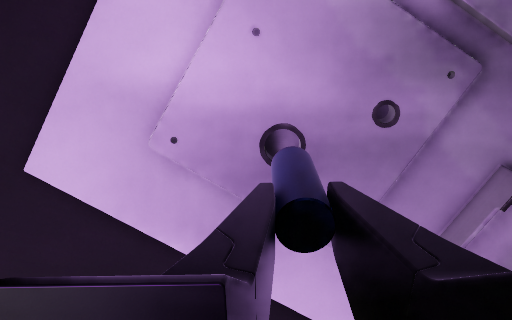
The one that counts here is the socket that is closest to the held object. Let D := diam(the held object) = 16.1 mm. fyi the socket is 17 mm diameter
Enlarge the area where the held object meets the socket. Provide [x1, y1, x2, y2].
[210, 60, 380, 230]
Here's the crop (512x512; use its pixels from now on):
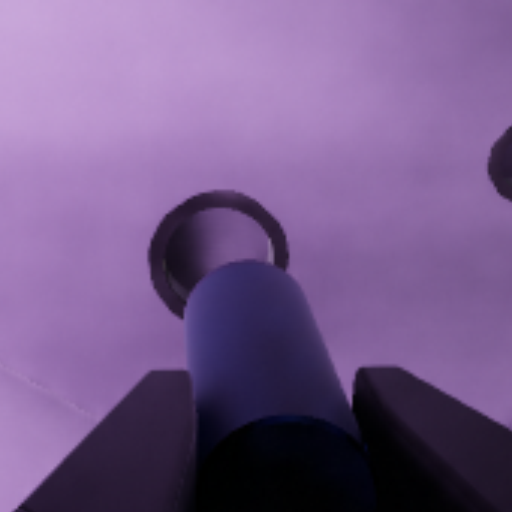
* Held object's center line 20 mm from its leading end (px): (259, 377)
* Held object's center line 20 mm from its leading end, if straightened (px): (261, 379)
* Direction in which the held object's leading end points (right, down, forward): [0.02, -0.30, 0.95]
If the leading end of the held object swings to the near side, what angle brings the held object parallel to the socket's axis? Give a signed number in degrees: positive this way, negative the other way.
+1
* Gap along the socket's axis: 33.1 mm
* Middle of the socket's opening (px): (218, 261)
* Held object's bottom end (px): (246, 319)
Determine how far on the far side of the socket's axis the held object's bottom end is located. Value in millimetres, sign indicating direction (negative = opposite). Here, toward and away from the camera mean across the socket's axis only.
-1.6
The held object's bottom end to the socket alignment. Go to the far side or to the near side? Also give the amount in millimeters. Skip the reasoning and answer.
Far side, 1.6 mm
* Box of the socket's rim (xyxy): [163, 207, 273, 313]
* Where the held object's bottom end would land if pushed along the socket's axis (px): (229, 248)
